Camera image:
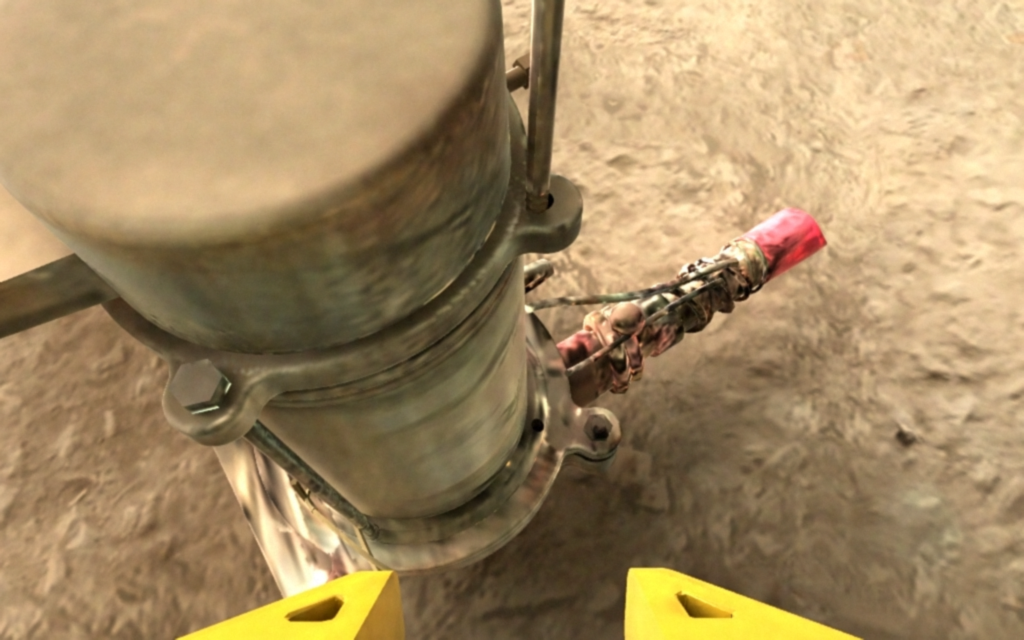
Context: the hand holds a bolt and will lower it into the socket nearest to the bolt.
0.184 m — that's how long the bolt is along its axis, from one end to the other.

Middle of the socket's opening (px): (541, 200)
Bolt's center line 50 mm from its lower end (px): (547, 27)
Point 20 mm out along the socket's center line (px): (542, 143)
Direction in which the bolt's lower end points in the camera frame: [-0.01, 0.47, 0.88]
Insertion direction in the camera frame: [0.03, 0.45, 0.89]
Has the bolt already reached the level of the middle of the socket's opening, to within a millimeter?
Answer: Yes
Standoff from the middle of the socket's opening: 0.4 mm
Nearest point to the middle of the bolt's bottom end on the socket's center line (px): (541, 199)
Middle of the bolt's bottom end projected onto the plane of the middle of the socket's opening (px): (536, 207)
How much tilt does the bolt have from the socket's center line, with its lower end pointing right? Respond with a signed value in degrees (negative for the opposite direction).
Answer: -2
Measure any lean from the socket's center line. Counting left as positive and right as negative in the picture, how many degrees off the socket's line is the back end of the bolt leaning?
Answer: -2°
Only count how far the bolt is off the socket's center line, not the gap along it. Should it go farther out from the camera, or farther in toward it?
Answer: Farther out from the camera, 2.1 mm.
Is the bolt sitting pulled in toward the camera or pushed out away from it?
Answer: Pulled in toward the camera, 2.1 mm.
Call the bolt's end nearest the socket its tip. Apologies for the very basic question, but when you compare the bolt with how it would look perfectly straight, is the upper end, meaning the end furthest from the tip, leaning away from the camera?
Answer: Yes
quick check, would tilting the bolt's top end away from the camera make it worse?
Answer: yes
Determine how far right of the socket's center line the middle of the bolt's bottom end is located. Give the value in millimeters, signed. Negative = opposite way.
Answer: -1.2
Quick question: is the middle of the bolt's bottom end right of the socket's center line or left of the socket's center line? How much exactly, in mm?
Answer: Left, 1.2 mm
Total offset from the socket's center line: 2.4 mm
